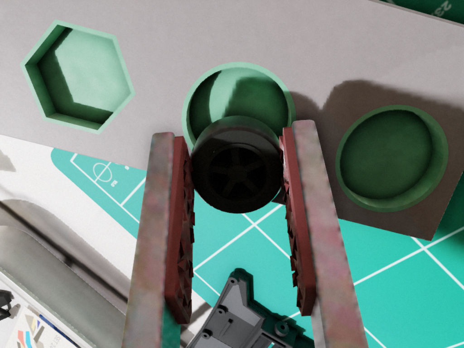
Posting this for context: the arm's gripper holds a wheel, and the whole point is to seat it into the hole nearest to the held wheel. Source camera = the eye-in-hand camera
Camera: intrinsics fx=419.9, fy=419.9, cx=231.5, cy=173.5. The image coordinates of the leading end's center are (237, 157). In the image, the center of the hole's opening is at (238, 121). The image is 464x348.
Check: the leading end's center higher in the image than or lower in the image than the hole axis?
Lower

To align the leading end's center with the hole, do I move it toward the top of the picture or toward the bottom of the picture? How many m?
0.0094 m up

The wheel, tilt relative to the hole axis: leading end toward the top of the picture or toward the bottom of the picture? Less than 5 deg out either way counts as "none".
Up

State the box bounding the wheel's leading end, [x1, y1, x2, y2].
[193, 114, 282, 196]

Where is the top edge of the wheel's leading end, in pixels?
(238, 114)

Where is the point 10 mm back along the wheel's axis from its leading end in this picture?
(237, 172)

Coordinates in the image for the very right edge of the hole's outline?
(291, 121)

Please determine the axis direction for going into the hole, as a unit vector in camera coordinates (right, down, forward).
[0.02, -0.31, 0.95]

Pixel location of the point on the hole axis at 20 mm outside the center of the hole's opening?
(238, 137)

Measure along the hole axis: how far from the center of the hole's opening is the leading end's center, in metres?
Unclear from nearly end-on: roughly 0.0000 to 0.0090 m. A look from the side would settle it.

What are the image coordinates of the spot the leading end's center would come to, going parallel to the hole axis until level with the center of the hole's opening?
(237, 154)
